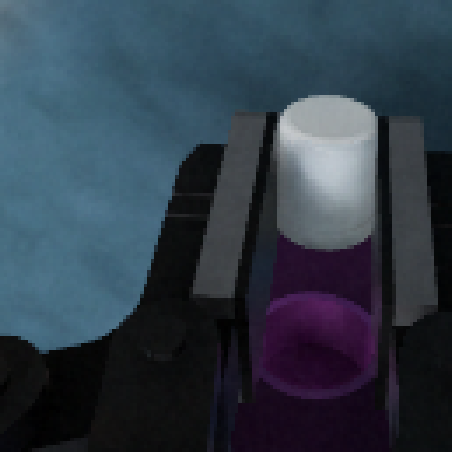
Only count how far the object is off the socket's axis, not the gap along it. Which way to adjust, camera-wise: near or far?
Near.
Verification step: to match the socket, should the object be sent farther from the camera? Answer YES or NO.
NO
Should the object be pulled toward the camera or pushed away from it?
pulled
